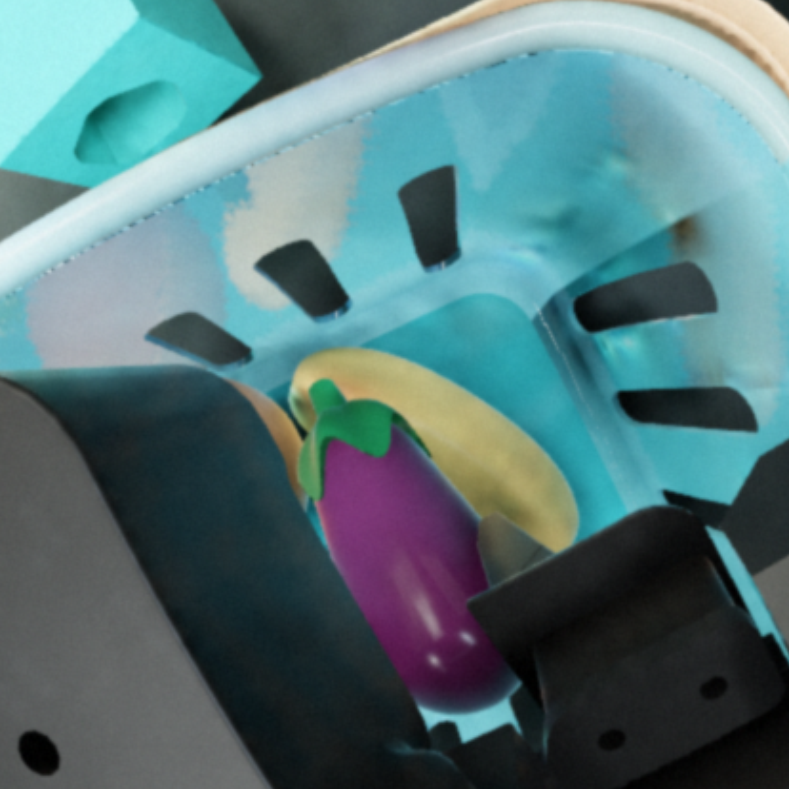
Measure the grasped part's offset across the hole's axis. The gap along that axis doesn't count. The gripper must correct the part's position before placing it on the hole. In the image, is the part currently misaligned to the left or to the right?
To the right
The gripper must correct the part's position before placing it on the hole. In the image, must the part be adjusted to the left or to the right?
To the left
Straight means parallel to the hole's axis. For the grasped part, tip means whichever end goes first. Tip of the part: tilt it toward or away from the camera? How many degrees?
Toward, 17°
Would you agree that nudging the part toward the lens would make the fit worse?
No
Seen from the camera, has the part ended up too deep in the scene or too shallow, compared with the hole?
Too deep
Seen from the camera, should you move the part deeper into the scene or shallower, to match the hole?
Shallower
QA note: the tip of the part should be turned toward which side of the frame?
Left
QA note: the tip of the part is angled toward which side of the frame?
Right
